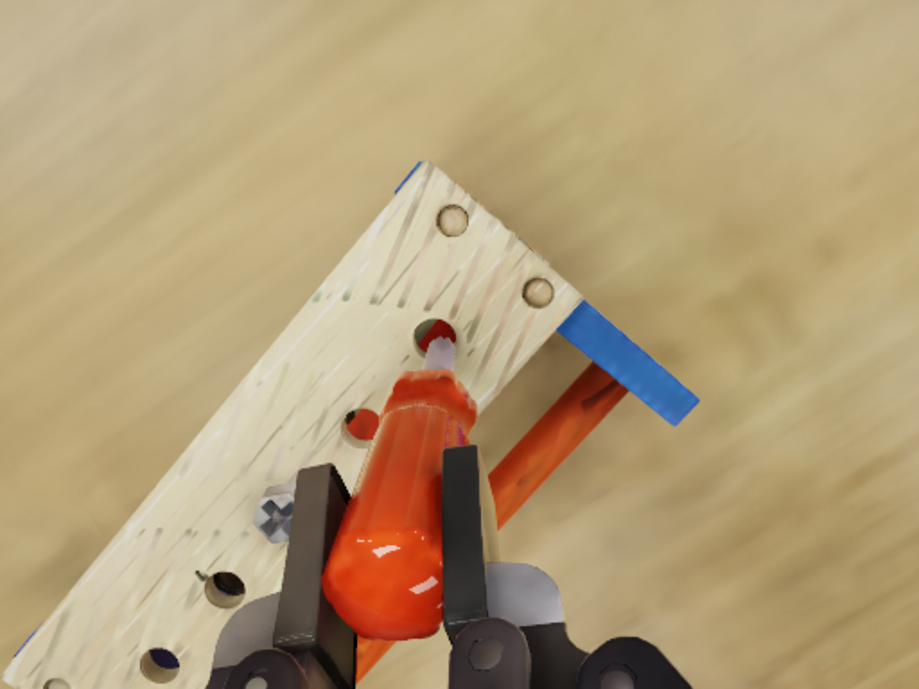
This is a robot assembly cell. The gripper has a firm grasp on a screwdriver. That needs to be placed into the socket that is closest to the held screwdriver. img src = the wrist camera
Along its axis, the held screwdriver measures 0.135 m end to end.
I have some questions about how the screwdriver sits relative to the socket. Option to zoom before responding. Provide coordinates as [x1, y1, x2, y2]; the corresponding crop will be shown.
[360, 250, 540, 430]
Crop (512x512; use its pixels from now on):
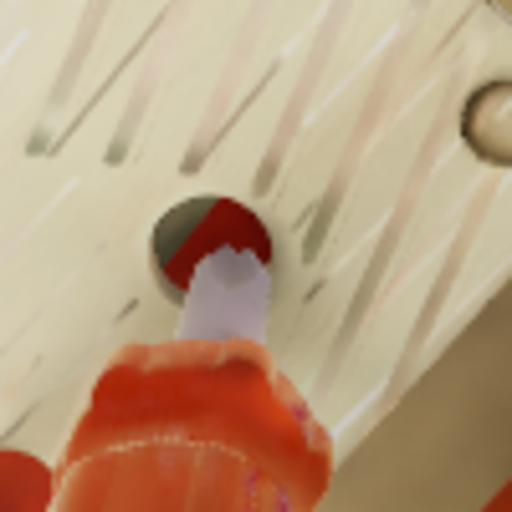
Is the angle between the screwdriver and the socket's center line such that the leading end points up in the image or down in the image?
up
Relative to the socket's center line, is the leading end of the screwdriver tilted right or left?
right
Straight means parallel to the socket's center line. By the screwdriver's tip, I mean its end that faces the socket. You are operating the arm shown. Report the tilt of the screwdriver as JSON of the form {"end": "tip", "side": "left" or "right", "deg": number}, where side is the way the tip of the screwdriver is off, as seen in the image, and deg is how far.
{"end": "tip", "side": "right", "deg": 2.3}
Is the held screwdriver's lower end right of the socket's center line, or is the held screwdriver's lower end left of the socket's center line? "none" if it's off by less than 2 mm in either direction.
right
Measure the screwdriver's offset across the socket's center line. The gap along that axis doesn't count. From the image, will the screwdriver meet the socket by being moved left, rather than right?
Yes
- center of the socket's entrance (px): [210, 255]
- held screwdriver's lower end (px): [235, 262]
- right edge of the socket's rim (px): [271, 255]
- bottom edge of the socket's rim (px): [210, 315]
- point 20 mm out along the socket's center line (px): [203, 289]
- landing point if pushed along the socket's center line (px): [236, 259]
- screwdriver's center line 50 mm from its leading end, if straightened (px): [222, 361]
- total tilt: 8.2°
